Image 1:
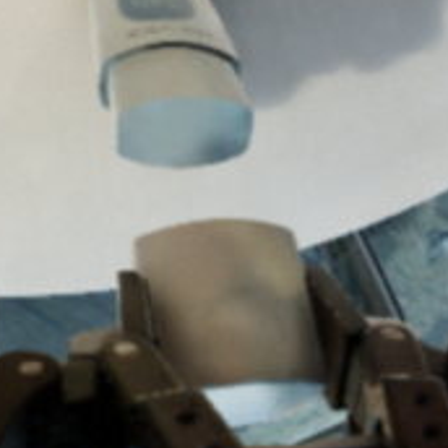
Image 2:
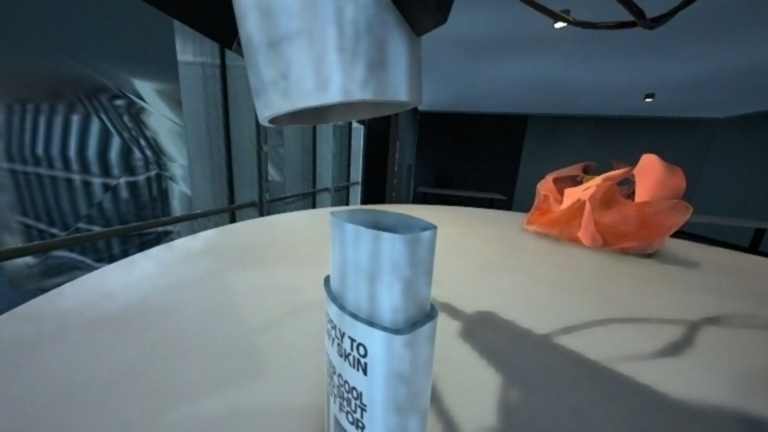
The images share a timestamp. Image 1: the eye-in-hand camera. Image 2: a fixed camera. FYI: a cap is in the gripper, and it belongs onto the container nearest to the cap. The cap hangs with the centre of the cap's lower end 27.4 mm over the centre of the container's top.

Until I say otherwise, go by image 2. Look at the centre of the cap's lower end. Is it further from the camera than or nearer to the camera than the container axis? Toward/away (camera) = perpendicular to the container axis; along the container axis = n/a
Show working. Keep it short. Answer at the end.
Image 2: leading end at (332, 118), container at (378, 217)
Image 1: leading end at (212, 251), container at (185, 134)
Let g be the gap along the axis, d the offset away from image 2's camera, and s the offset to the right in image 2
s ≈ -13.2 mm
In image 2 it looks 23.2 mm out along the axis: 0.98 g + 0.21 d + 0.02 s = 23.2
In image 1 it looks 32.7 mm out along the axis: 0.61 g - 0.63 d - 0.48 s = 32.7
Solving: g = 27.3 mm, d = -15.5 mm
=> Nearer
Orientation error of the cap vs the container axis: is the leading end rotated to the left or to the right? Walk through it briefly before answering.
Leading end at (332, 118)
20 mm back along its center line: (318, 18)
If it were straight, that would be at (331, 22)
The difference has a component of 13.0 px to the left
At about 4.71 px/mm, that's 13.0 / 4.71 = 2.8 mm
Its back end leans asin(2.8 / 20) = 8° that way, so its leading end points to the right
=> Right
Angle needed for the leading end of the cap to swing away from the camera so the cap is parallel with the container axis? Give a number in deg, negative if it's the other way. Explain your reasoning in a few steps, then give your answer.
Leading end at (332, 118)
20 mm back along its center line: (318, 18)
If it were straight, that would be at (331, 22)
The difference has a component of 3.8 px nearer to the camera
At about 2.71 px/mm, that's 3.8 / 2.71 = 1.4 mm
Its back end leans asin(1.4 / 20) = 4° that way, so its leading end points further from the camera
=> -4
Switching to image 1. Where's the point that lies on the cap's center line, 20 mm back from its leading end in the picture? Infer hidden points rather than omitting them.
(222, 315)
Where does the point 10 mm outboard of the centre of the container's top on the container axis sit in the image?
(191, 155)
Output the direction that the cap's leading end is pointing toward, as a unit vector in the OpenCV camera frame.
[-0.03, -0.79, 0.61]
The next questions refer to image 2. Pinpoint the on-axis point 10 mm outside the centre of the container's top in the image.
(379, 186)
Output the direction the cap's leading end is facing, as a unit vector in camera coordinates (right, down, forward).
[0.09, 0.95, 0.29]
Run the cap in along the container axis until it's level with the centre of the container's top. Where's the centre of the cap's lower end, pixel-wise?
(332, 229)
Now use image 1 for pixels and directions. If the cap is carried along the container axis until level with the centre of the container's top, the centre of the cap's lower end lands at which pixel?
(195, 185)
